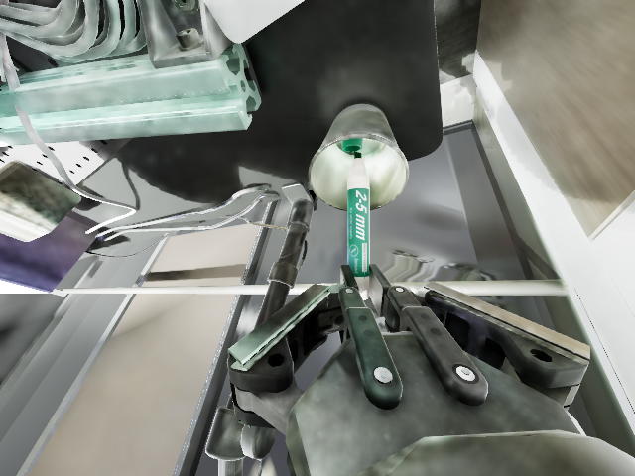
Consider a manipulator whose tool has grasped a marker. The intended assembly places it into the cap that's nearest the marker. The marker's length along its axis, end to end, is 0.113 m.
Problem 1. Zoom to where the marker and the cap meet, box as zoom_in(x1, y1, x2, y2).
zoom_in(310, 110, 410, 210)
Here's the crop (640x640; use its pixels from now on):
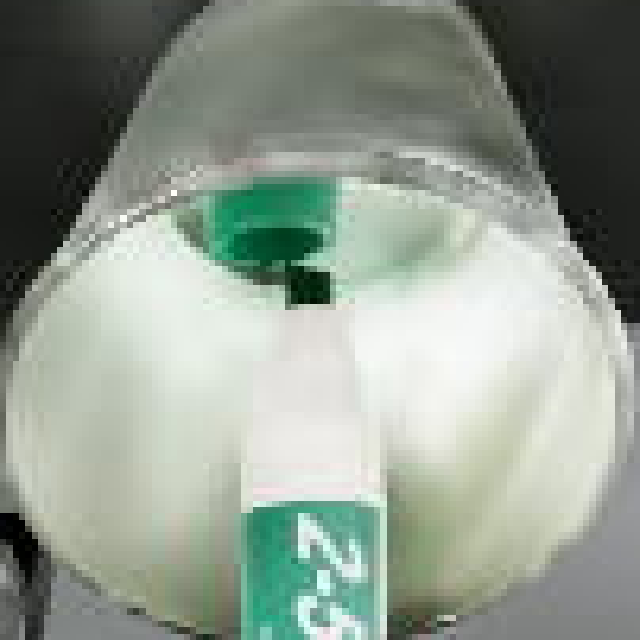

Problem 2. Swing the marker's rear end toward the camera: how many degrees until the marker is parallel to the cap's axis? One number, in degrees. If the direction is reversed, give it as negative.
-2.0

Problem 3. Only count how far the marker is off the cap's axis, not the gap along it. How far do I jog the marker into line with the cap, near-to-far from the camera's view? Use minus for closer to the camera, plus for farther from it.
+4 mm

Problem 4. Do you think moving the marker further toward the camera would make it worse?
Yes

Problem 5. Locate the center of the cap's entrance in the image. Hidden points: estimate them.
(274, 244)

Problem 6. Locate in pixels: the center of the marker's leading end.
(305, 263)

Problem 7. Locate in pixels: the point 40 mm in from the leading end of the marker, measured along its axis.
(305, 592)

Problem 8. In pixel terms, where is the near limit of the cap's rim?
(273, 224)

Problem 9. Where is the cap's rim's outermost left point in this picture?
(223, 247)

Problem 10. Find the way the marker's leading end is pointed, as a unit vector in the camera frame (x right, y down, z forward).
[0.00, -1.00, 0.02]

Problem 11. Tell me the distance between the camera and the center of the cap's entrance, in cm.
18.9 cm

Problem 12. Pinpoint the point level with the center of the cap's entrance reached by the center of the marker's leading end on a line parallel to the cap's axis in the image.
(305, 230)
